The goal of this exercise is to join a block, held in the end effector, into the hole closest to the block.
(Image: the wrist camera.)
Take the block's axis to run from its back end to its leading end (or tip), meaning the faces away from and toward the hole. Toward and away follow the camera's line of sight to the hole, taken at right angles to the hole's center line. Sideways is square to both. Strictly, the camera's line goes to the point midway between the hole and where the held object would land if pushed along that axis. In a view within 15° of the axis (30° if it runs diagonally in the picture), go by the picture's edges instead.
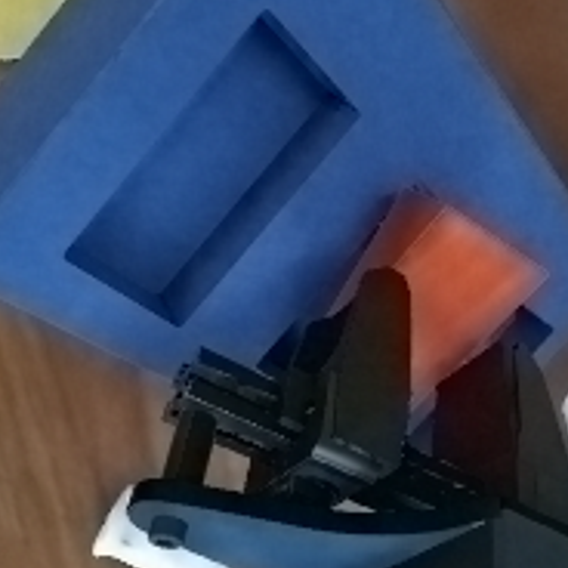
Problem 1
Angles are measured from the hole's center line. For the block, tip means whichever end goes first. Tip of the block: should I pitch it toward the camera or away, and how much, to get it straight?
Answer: Toward, 22°
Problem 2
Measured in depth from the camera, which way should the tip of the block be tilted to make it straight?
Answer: Toward the camera
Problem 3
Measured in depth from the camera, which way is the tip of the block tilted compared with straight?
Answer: Away from the camera
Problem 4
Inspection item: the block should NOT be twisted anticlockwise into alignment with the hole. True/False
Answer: True
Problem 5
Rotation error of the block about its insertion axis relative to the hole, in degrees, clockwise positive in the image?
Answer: -10
